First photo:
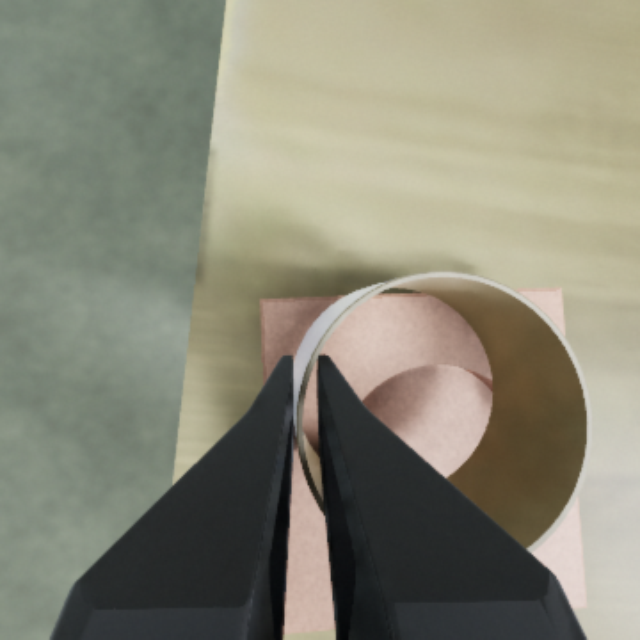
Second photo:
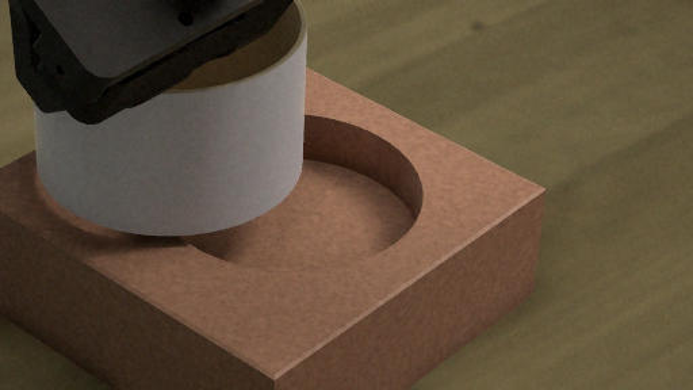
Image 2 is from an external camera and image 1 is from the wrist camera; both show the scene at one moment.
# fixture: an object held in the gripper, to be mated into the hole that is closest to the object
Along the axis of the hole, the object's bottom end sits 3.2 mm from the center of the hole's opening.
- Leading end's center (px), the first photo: [395, 388]
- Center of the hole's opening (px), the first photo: [440, 470]
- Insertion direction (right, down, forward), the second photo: [-0.05, 0.81, 0.58]
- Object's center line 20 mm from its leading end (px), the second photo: [169, 101]
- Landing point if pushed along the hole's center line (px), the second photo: [170, 166]
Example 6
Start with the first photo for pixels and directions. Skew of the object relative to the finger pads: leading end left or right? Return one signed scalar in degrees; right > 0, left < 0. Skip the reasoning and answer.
-3
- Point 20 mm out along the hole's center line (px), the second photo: [290, 132]
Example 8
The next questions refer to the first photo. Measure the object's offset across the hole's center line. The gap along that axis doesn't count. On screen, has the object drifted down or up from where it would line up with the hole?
Up
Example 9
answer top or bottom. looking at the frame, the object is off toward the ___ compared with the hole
top
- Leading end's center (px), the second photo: [170, 157]
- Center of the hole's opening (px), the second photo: [288, 188]
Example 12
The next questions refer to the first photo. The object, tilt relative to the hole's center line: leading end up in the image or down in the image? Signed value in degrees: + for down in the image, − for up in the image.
1
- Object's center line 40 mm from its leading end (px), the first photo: [436, 414]
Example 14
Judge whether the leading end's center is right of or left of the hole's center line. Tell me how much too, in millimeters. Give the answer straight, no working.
Left, 18.1 mm
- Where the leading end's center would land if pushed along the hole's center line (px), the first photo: [392, 386]
